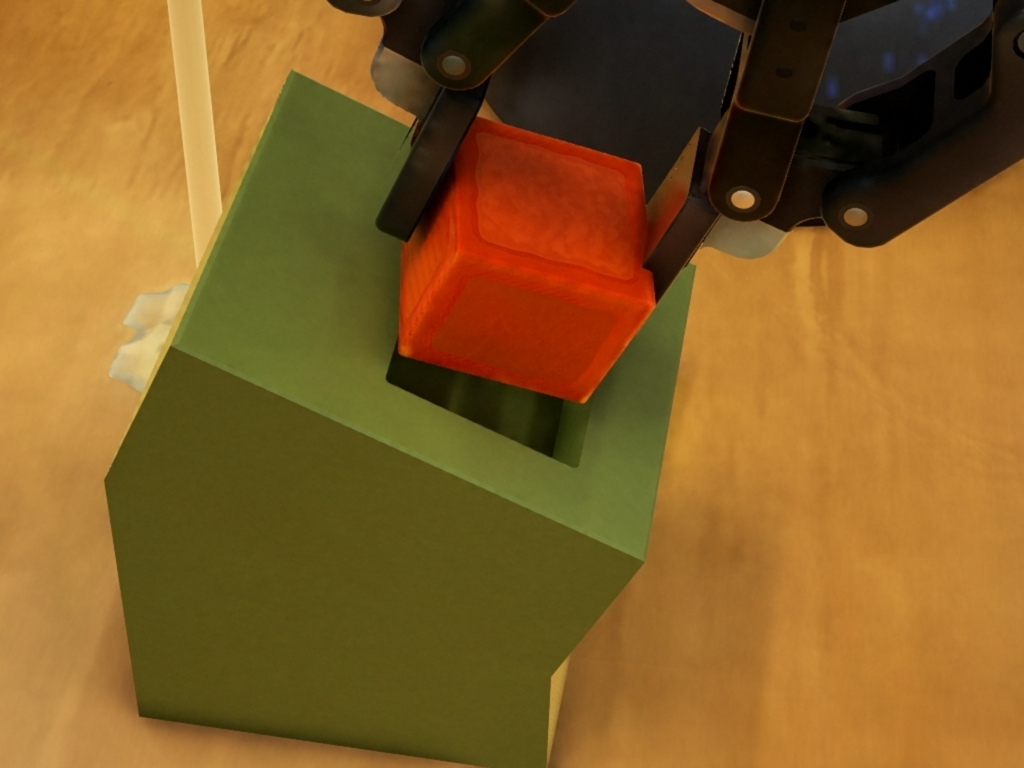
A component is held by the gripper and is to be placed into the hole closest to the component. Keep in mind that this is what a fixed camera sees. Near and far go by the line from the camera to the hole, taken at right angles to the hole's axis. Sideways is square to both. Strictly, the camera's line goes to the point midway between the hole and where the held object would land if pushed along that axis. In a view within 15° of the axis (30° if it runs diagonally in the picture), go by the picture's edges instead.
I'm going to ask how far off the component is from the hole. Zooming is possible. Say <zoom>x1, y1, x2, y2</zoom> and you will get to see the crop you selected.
<zoom>190, 70, 710, 590</zoom>
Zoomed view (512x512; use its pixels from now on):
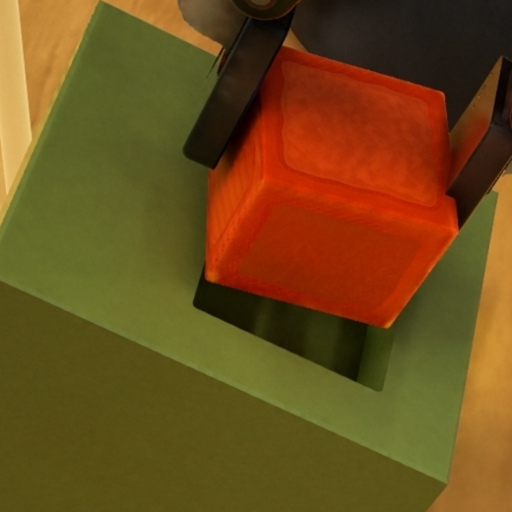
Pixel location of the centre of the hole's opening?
(305, 278)
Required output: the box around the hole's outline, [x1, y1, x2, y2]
[190, 169, 411, 394]
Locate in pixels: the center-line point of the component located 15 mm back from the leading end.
(328, 179)
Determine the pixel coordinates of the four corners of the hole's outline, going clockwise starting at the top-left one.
(233, 169), (411, 254), (382, 394), (190, 305)
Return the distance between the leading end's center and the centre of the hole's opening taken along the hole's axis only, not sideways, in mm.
5.4
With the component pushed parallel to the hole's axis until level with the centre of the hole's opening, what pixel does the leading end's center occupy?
(285, 248)
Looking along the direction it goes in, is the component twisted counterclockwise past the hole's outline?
Yes.
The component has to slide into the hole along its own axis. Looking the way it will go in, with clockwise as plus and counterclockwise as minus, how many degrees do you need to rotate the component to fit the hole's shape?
+12°
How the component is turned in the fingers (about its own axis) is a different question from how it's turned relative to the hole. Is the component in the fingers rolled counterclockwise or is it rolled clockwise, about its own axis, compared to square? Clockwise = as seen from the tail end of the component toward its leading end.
counterclockwise
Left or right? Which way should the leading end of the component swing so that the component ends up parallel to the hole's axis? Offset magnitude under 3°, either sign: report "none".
none
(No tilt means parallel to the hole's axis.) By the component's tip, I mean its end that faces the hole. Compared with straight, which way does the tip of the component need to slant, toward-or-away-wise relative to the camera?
Toward the camera
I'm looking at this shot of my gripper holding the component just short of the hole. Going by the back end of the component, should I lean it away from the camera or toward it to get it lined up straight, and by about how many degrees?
Away from the camera, 3°
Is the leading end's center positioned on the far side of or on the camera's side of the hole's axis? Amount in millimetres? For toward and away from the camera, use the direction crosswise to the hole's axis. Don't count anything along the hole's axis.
4.2 mm to the far side
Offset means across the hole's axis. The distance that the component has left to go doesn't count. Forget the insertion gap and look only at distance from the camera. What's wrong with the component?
Too far from the camera.
